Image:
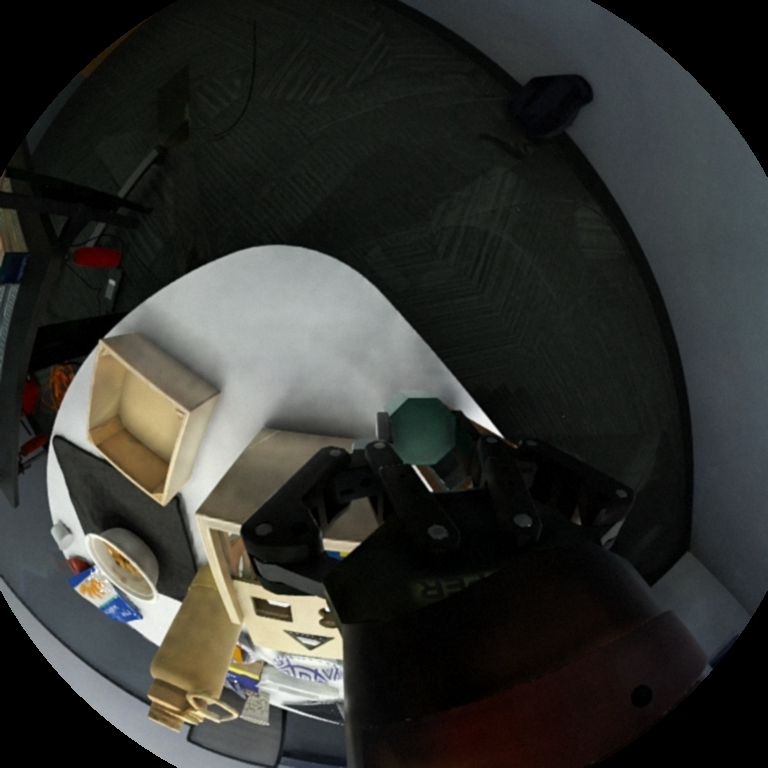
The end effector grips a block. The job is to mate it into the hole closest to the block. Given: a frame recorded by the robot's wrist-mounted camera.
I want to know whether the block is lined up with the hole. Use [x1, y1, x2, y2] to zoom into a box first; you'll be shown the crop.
[330, 320, 540, 530]
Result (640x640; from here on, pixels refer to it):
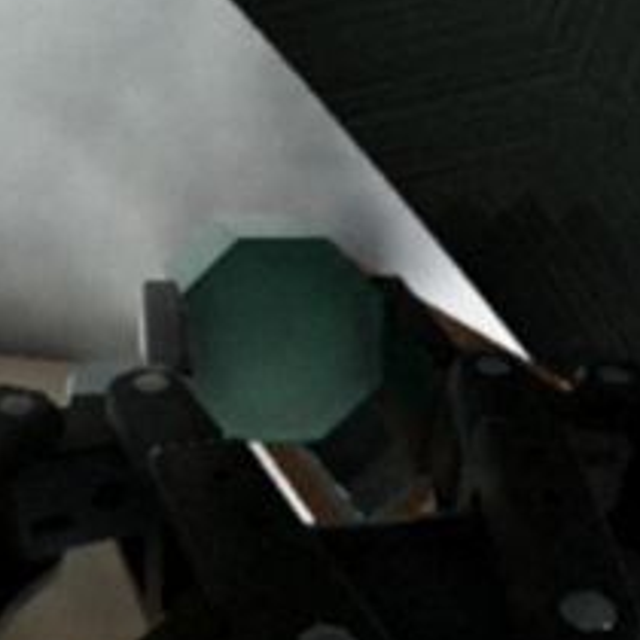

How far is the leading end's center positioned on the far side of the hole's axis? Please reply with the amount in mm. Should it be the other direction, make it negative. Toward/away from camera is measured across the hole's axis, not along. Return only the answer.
-10.2
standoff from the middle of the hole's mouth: 25.0 mm
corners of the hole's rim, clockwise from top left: [301, 442], [422, 339], [507, 396], [364, 520]
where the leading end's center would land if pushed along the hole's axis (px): [391, 459]

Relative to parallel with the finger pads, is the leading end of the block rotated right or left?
right
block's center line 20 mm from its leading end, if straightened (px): [271, 309]
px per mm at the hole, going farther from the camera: 2.4

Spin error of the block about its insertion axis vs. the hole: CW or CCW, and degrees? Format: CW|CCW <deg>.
CW 3

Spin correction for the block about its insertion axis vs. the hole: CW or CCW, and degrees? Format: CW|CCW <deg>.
CCW 3

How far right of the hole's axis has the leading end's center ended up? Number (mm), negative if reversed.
-6.0

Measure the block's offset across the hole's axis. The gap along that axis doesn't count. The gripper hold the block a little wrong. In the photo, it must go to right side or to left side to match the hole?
Right side

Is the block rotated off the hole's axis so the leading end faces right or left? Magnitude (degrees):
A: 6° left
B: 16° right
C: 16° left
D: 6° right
D
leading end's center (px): [328, 380]

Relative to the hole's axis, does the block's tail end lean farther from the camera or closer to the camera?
farther

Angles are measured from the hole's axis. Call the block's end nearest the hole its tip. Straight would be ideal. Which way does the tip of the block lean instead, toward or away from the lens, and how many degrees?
Toward the lens, 7°
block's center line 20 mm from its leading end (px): [261, 312]
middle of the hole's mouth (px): [396, 422]
